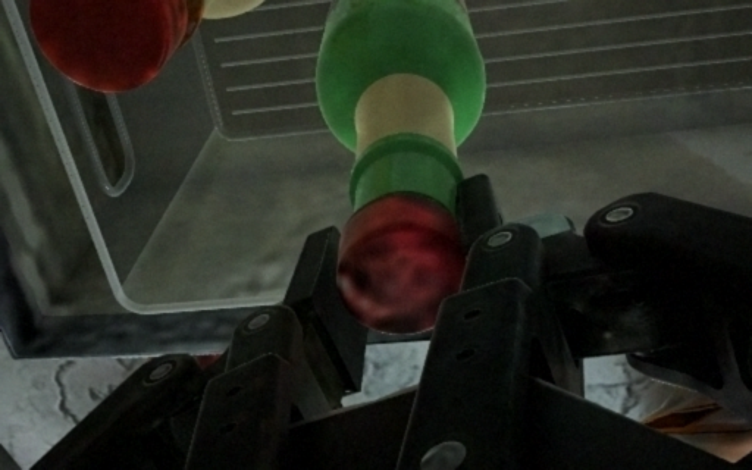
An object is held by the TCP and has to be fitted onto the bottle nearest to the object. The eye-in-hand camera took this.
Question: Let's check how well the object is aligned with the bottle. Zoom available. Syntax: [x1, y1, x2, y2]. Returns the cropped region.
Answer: [300, 160, 490, 350]
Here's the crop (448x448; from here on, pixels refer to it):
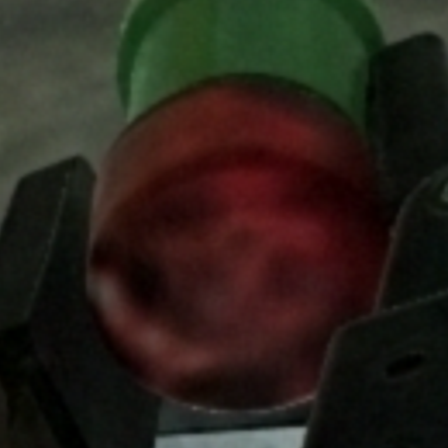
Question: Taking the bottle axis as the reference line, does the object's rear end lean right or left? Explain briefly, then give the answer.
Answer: Leading end at (237, 209)
10 mm back along its center line: (244, 273)
If it were straight, that would be at (233, 278)
The difference has a component of 9.9 px right
At about 12.63 px/mm, that's 9.9 / 12.63 = 0.8 mm
Its rear end leans asin(0.8 / 10) = 5° that way, so its leading end points left
Answer: right
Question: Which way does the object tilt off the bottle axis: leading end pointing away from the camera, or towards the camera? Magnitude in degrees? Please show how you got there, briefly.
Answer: Leading end at (237, 209)
10 mm back along its center line: (244, 273)
If it were straight, that would be at (233, 278)
The difference has a component of 4.4 px towards the camera
At about 10.44 px/mm, that's 4.4 / 10.44 = 0.4 mm
Its rear end leans asin(0.4 / 10) = 2° that way, so its leading end points away from the camera
Answer: away, 2°
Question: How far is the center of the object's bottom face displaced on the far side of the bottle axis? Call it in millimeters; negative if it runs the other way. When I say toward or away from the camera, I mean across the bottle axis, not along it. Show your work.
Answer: Leading end at (237, 209), bottle at (249, 184)
Gap along the axis ≈ 1.1 mm
Pushed straight on, it lands at (238, 202)
Its miss has a component of 18.1 px away from the camera
Scale that way ≈ 10.12 px/mm
Offset = 18.1 / 10.12 = 1.8 mm
Answer: 1.8
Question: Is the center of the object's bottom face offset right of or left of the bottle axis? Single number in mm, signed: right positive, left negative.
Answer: -0.9
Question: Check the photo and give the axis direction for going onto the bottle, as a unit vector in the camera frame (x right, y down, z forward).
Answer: [0.06, -0.53, 0.85]
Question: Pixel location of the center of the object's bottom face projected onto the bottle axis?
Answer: (248, 191)
